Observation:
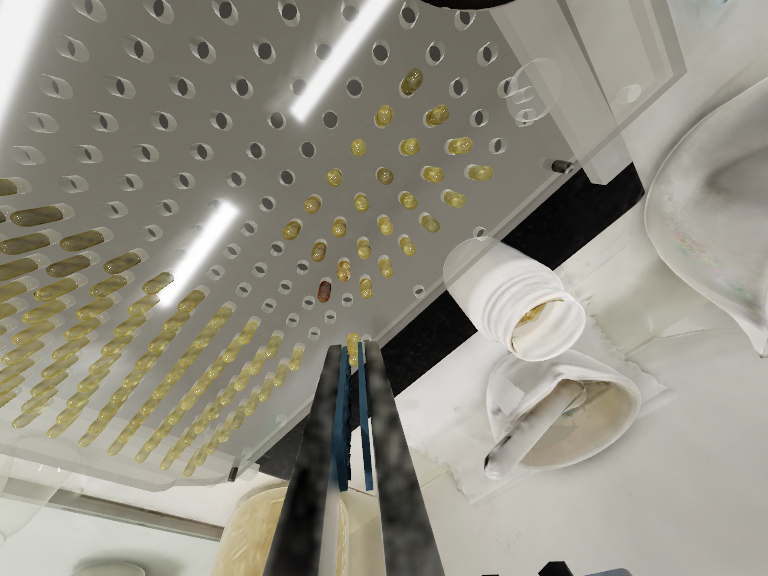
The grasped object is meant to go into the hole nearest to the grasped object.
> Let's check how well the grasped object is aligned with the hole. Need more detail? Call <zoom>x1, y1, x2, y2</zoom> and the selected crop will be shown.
<zoom>290, 280, 390, 380</zoom>
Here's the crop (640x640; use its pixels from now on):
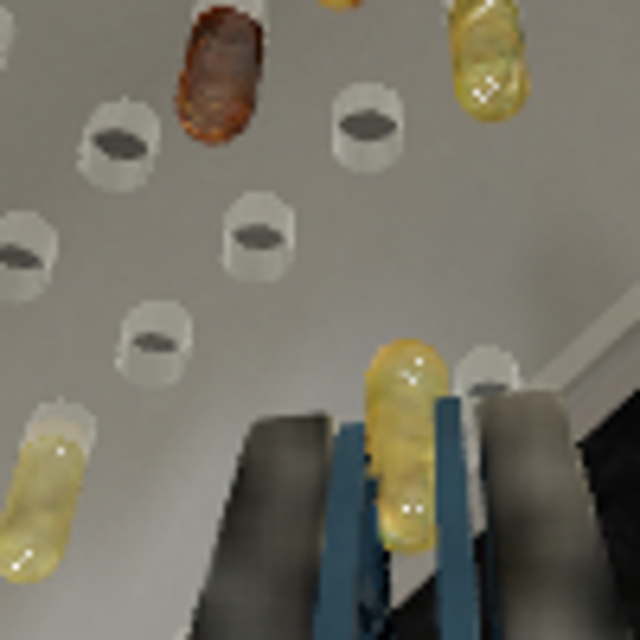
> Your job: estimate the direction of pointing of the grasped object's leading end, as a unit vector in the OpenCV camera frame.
[-0.13, -0.46, 0.88]
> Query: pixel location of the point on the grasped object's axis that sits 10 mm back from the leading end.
(409, 443)
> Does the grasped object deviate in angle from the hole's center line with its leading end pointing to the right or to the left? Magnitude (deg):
1° left
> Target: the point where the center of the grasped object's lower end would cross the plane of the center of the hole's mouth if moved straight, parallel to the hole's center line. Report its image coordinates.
(403, 175)
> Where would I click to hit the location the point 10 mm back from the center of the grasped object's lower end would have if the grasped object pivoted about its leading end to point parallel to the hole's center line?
(408, 442)
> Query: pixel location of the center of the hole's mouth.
(367, 141)
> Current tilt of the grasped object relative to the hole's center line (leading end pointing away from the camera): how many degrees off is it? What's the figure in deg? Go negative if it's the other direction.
-1
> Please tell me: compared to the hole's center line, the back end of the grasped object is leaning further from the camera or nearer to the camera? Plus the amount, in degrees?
1° further
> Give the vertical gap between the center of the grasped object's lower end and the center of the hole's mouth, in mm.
26.1
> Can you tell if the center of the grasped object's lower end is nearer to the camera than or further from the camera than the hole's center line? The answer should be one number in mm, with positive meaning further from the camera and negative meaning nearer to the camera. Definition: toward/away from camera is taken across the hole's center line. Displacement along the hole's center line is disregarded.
3.5
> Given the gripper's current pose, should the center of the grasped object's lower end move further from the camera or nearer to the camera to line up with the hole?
Nearer
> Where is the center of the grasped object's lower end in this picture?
(406, 354)
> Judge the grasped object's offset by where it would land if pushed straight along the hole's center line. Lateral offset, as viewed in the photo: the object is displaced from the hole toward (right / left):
Right
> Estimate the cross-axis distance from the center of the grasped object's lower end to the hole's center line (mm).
4.7
